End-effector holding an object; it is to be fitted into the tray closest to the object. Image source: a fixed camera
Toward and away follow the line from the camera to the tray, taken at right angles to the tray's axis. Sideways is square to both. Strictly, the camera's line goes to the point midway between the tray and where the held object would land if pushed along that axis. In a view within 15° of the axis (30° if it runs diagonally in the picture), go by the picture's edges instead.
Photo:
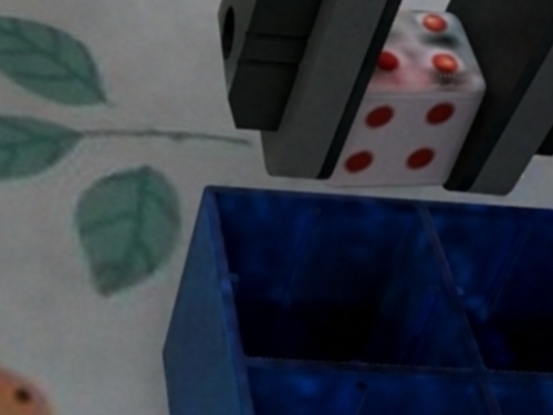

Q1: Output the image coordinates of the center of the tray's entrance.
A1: (338, 275)

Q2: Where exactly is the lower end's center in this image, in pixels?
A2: (371, 150)

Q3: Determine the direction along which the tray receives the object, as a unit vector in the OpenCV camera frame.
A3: [-0.12, 0.76, 0.64]

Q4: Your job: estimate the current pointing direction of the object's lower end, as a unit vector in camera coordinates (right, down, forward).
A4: [-0.13, 0.75, 0.65]

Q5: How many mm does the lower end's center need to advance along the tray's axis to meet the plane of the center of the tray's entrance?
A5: 17.8 mm

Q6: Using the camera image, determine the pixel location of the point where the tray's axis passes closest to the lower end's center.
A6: (374, 174)

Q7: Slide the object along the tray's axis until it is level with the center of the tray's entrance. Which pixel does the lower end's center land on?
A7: (335, 250)

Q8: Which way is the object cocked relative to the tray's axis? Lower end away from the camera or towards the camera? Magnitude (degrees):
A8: 0.3° away

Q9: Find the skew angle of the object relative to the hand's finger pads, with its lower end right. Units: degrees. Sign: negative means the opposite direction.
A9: 0.4

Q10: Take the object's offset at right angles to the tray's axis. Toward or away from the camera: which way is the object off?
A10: Away from the camera

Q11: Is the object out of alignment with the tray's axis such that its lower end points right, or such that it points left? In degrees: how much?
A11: 0.5° left
